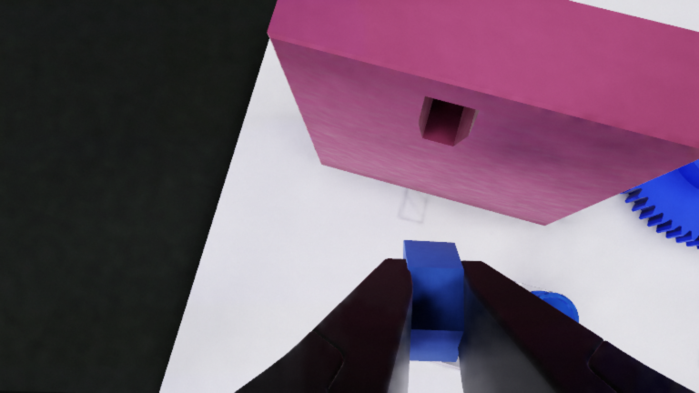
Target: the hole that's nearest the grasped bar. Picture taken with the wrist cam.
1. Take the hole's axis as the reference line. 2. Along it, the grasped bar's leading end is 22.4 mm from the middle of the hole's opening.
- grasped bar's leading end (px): (429, 239)
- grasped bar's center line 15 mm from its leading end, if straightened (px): (407, 320)

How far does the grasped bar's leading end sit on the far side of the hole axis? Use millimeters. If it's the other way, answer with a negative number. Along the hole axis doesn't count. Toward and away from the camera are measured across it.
-3

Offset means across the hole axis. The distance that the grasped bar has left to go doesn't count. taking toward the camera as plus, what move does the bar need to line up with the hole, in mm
-3 mm
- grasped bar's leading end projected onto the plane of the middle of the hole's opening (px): (460, 124)

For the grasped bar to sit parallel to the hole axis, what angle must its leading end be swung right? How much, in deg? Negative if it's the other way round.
+14.9

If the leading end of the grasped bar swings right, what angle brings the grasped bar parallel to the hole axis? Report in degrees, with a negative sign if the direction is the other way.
+14.9
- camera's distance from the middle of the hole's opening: 12.2 cm
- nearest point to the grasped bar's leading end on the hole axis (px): (414, 237)
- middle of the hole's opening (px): (444, 125)
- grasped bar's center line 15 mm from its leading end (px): (429, 324)
